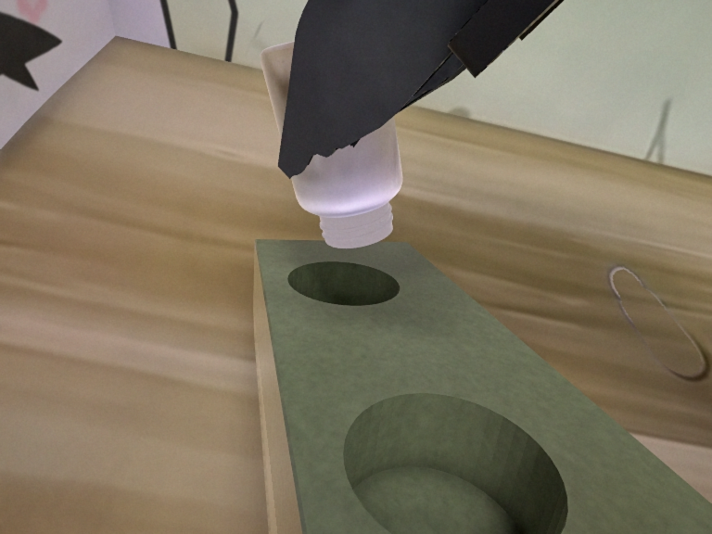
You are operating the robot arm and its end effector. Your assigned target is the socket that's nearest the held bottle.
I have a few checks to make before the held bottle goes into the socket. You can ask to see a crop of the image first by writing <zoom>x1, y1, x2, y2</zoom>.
<zoom>230, 100, 490, 360</zoom>
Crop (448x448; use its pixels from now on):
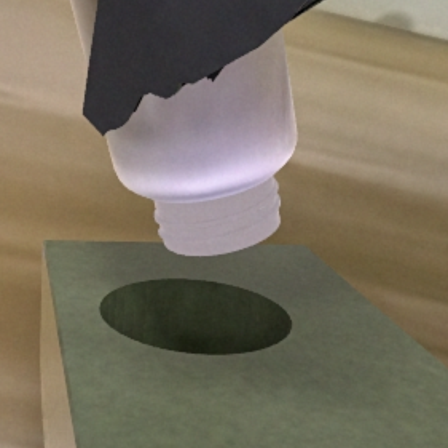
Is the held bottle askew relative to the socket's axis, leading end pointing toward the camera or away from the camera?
away
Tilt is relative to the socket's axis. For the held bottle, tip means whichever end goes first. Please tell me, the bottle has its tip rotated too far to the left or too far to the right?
Too far to the right.
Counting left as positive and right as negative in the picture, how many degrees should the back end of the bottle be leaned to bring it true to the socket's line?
-16°
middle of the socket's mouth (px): [196, 312]
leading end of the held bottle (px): [221, 229]
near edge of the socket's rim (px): [191, 353]
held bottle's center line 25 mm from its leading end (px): [194, 95]
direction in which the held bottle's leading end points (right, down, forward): [0.19, 0.88, 0.45]
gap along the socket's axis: 16.8 mm
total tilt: 18°
